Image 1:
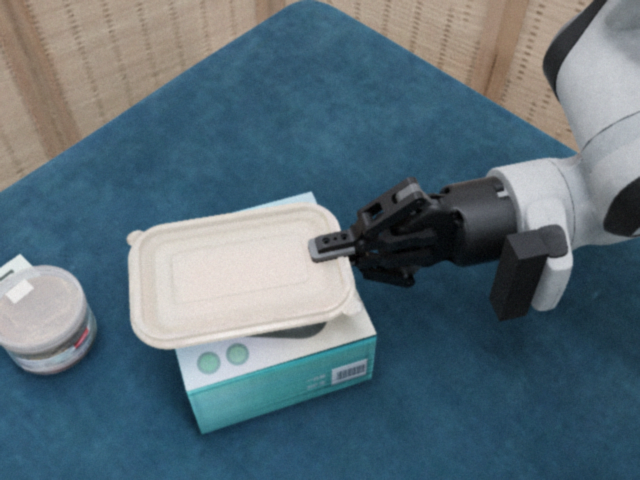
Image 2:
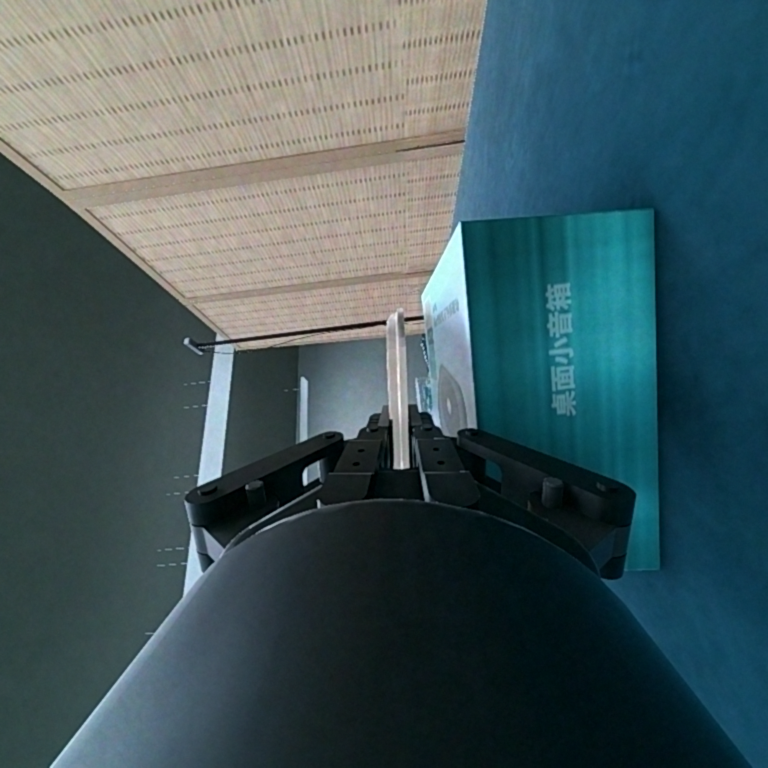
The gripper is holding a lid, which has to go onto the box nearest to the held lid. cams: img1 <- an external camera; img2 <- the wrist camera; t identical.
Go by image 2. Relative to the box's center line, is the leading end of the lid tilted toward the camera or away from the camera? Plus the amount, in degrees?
toward, 0.8°
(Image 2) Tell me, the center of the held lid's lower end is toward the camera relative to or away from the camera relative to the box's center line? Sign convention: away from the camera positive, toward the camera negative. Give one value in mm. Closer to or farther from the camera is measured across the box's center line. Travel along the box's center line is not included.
13.4
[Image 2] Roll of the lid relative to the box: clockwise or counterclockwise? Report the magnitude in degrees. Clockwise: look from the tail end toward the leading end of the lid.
clockwise, 8.9°
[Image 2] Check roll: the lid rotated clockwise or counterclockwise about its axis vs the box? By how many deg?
clockwise, 8.9°
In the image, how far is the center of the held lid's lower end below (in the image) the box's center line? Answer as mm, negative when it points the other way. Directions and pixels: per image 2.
0.4
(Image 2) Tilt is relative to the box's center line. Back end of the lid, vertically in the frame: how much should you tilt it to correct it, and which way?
4.2°, down
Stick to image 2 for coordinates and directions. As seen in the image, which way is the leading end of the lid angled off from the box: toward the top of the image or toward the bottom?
bottom
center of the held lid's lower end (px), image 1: [239, 271]
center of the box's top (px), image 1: [255, 282]
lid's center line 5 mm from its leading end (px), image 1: [239, 268]
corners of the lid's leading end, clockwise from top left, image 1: [127, 232], [331, 199], [363, 315], [132, 356]
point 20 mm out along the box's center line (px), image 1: [254, 270]
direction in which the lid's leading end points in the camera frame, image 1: [0.02, 0.62, 0.78]
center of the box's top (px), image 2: [443, 387]
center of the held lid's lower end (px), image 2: [404, 391]
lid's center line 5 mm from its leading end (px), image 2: [398, 391]
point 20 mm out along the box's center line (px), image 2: [417, 389]
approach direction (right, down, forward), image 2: [0.99, -0.11, -0.04]
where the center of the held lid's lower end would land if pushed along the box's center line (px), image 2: [441, 387]
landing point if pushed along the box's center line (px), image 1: [242, 289]
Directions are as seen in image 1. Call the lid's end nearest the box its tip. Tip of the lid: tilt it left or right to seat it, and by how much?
Left by 2.1°
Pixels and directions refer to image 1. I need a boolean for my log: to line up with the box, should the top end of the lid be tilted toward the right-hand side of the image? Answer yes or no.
yes
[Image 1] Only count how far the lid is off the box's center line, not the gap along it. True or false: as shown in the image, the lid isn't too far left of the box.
False
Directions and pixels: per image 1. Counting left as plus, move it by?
-12.5 mm
